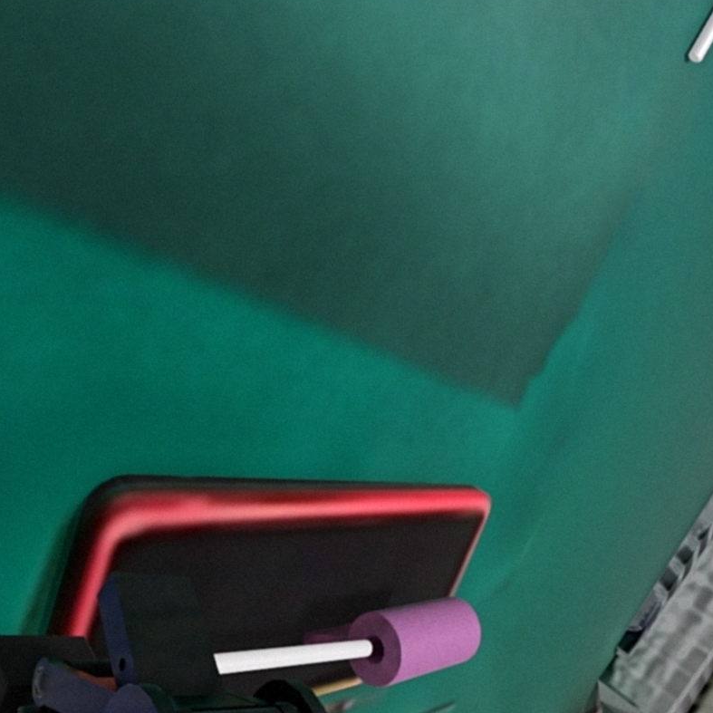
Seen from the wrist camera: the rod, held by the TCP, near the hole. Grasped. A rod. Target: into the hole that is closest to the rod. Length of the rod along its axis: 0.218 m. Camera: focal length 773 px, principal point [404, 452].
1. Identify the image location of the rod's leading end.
[367, 647]
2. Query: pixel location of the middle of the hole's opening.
[373, 649]
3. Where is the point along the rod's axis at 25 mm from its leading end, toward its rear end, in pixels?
[306, 654]
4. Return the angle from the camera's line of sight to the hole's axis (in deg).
43°
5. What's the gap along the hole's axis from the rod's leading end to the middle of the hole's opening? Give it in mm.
2.2 mm
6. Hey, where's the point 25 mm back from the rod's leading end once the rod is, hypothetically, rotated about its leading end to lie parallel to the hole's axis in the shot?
[306, 663]
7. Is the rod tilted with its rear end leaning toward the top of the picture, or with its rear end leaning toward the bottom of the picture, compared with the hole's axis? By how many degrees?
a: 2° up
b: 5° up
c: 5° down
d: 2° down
b
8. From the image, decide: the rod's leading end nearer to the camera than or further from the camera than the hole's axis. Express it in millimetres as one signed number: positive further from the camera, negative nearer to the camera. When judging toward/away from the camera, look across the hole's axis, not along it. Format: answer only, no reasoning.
0.2
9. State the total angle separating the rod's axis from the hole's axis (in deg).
5°
